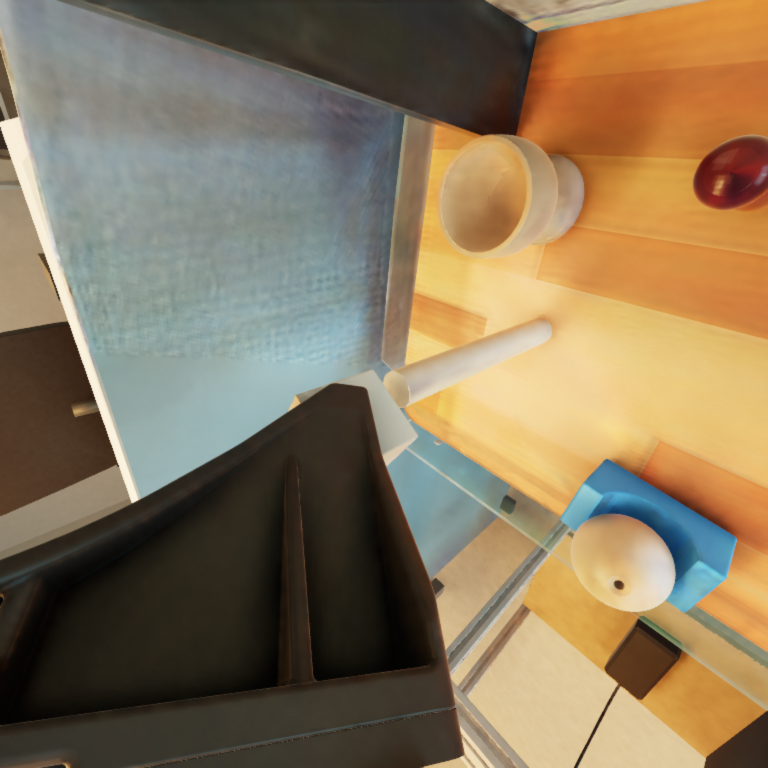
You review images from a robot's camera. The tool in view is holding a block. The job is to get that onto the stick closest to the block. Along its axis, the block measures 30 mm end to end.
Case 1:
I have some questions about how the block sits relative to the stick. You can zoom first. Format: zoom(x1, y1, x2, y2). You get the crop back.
zoom(310, 330, 470, 490)
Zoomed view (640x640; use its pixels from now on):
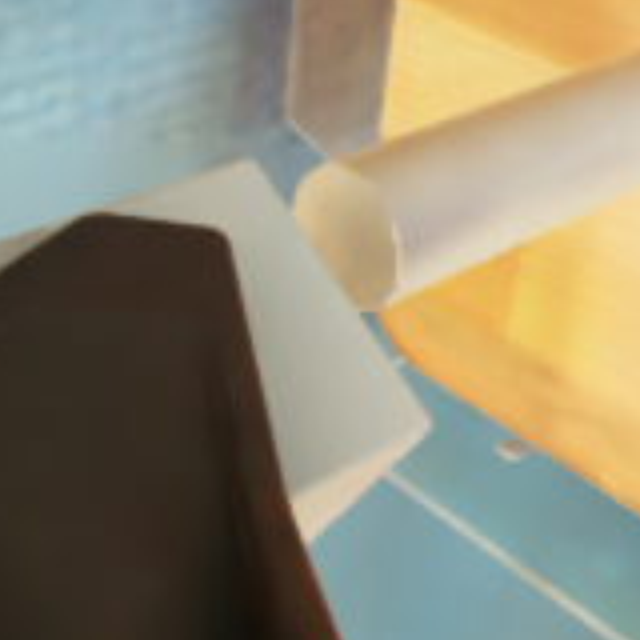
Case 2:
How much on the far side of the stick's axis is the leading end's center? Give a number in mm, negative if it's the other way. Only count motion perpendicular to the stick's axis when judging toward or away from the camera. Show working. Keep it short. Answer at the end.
Leading end at [273, 365], stick at [343, 239]
Gap along the axis ≈ 14.9 mm
Pushed straight on, it lands at [389, 311]
Its miss has a component of 13.3 px towards the camera
Scale that way ≈ 6.69 px/mm
Offset = 13.3 / 6.69 = 2.0 mm
Answer: -2.0
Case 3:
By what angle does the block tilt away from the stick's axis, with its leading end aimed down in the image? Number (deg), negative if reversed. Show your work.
Leading end at [273, 365]
10 mm back along its center line: [186, 405]
If it were straight, that would be at [186, 406]
The difference has a component of 1.4 px up in the image
At about 11.8 px/mm, that's 1.4 / 11.8 = 0.1 mm
Its rear end leans asin(0.1 / 10) = 1° that way, so its leading end points down in the image
Answer: +1
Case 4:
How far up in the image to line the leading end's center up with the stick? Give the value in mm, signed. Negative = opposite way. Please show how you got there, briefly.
Leading end at [273, 365], stick at [343, 239]
Gap along the axis ≈ 14.9 mm
Pushed straight on, it lands at [389, 311]
Its miss has a component of 85.0 px down in the image
Scale that way ≈ 10.45 px/mm
Offset = 85.0 / 10.45 = 8.1 mm
Answer: +8.1
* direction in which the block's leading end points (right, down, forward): [0.74, -0.28, 0.62]
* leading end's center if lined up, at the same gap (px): [225, 287]
